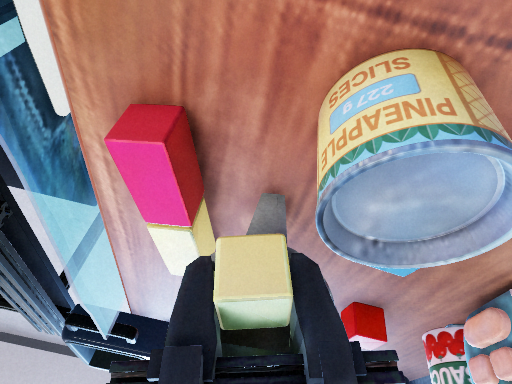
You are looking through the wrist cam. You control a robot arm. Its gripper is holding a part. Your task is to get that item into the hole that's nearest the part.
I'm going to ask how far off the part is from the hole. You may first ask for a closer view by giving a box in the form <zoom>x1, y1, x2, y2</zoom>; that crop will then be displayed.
<zoom>140, 184, 340, 384</zoom>
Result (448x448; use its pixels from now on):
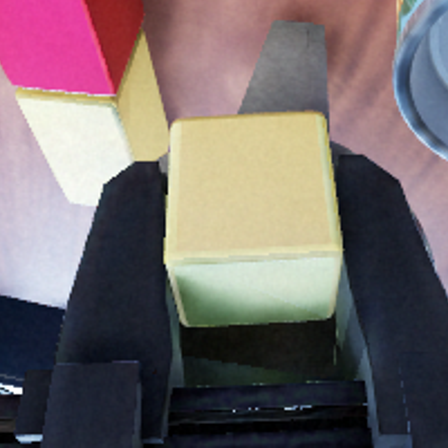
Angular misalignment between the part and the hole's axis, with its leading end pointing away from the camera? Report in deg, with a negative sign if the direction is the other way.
-1
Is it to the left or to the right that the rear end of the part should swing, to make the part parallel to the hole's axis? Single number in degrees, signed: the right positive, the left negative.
-1
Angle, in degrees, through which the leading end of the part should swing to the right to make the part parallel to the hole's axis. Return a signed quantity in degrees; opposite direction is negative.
1
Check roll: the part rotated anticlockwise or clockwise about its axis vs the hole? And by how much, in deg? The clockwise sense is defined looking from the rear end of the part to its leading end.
anticlockwise, 12°
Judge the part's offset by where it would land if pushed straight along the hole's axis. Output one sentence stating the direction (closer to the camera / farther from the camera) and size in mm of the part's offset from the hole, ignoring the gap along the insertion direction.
The part is 4.6 mm farther from the camera.
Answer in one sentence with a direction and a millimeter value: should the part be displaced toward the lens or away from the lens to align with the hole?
It should be displaced 4.6 mm toward the lens.
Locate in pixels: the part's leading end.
[254, 253]
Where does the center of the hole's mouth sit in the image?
[256, 276]
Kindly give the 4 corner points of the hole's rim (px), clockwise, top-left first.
[193, 191], [347, 211], [333, 379], [153, 350]
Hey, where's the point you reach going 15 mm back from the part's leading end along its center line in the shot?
[252, 217]
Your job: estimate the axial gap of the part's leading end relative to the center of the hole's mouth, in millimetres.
0.8 mm
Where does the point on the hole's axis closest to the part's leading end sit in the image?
[256, 274]
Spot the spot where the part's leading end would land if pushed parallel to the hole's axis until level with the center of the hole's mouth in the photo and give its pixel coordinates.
[254, 254]
